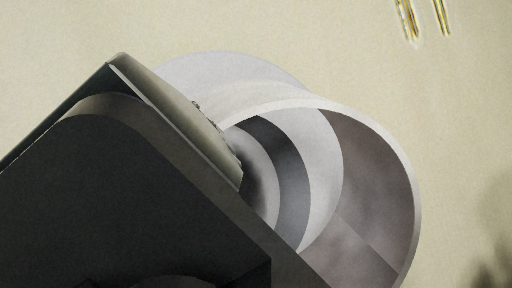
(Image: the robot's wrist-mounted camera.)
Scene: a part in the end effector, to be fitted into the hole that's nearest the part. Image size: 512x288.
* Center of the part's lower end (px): [252, 183]
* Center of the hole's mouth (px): [240, 196]
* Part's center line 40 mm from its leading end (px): [284, 230]
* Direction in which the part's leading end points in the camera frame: [-0.24, -0.25, 0.94]

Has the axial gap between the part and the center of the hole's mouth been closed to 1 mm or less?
No
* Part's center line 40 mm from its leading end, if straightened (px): [317, 179]

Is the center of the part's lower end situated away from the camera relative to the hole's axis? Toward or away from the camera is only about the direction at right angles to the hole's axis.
No

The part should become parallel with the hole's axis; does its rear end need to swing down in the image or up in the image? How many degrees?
Up, 21°

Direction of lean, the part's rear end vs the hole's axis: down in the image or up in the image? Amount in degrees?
Down, 21°

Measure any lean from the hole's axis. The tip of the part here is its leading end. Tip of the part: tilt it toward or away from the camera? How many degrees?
Toward, 16°

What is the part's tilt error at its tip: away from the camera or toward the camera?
The tip is off by 16° away from the camera.
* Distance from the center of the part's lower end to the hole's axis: 13.3 mm
